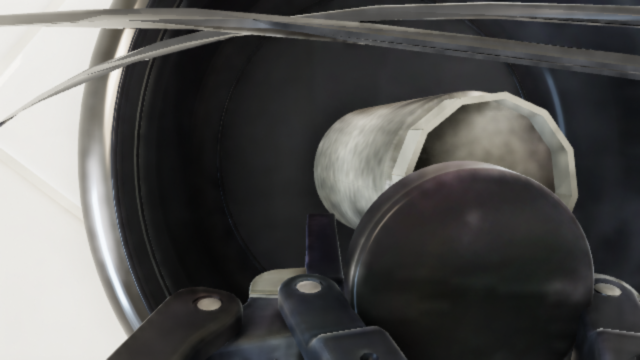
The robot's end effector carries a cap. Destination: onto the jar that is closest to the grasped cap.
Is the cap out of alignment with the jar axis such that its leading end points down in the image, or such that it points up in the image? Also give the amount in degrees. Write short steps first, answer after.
Leading end at [457, 274]
10 mm back along its center line: [474, 291]
If it were straight, that would be at [480, 285]
The difference has a component of 7.2 px down in the image
At about 5.59 px/mm, that's 7.2 / 5.59 = 1.3 mm
Its rear end leans asin(1.3 / 10) = 7° that way, so its leading end points up in the image
Final answer: Up, 7°

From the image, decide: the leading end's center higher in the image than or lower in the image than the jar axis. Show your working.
Leading end at [457, 274], jar at [493, 186]
Gap along the axis ≈ 6.3 mm
Pushed straight on, it lands at [444, 268]
Its miss has a component of 92.4 px down in the image
Scale that way ≈ 4.91 px/mm
Offset = 92.4 / 4.91 = 18.8 mm
Final answer: Lower

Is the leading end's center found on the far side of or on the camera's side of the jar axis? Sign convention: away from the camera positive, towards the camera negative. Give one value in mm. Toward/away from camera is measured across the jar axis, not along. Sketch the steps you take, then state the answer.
Leading end at [457, 274], jar at [493, 186]
Gap along the axis ≈ 6.3 mm
Pushed straight on, it lands at [444, 268]
Its miss has a component of 22.9 px towards the camera
Scale that way ≈ 4.53 px/mm
Offset = 22.9 / 4.53 = 5.1 mm
Final answer: -5.1

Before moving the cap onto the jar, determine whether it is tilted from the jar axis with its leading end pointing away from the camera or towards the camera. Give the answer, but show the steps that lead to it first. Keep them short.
Leading end at [457, 274]
10 mm back along its center line: [474, 291]
If it were straight, that would be at [480, 285]
The difference has a component of 4.5 px towards the camera
At about 5.12 px/mm, that's 4.5 / 5.12 = 0.9 mm
Its rear end leans asin(0.9 / 10) = 5° that way, so its leading end points away from the camera
Final answer: Away
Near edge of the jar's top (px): [408, 158]
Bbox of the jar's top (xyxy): [404, 92, 577, 279]
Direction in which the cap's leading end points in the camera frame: [-0.09, -0.16, 0.98]
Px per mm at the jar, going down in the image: 4.9
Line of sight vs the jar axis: 27°
